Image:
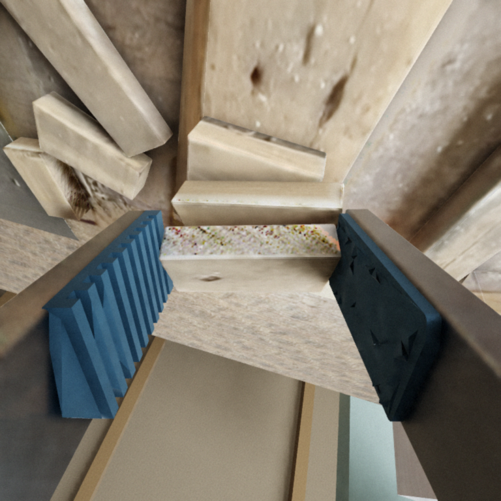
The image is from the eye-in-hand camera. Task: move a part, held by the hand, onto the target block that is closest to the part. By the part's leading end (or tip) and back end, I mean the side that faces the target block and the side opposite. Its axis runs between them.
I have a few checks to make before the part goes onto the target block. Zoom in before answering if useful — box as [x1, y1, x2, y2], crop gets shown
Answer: [60, 90, 370, 400]
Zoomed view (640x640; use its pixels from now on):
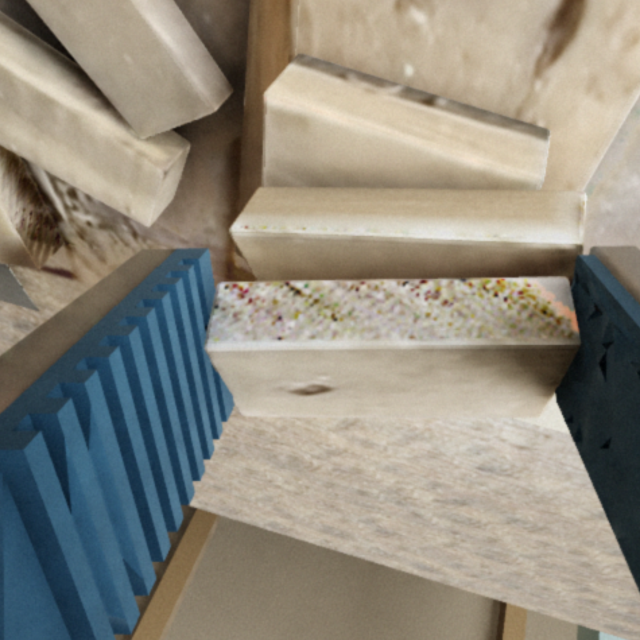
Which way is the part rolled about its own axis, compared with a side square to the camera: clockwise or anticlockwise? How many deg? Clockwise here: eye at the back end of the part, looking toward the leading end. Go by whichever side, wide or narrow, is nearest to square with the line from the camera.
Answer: 3 degrees anticlockwise
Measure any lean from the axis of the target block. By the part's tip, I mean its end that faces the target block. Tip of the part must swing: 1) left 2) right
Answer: 2
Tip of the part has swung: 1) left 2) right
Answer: 1
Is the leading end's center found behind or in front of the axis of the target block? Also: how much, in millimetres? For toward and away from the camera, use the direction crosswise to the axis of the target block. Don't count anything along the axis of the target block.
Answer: 1.0 mm in front
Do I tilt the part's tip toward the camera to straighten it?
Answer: No.
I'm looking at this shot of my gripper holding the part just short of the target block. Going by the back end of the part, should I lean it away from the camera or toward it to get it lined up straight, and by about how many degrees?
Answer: Toward the camera, 8°
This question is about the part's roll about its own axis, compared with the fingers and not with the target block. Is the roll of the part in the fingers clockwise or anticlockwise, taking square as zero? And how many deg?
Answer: 1 degree anticlockwise
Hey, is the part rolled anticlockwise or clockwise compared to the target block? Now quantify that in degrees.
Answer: 10 degrees clockwise
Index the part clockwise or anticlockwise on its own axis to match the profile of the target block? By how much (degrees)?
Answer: 10 degrees anticlockwise
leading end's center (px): (388, 322)
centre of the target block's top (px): (400, 292)
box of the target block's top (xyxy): [227, 230, 584, 353]
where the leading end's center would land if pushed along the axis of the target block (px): (400, 287)
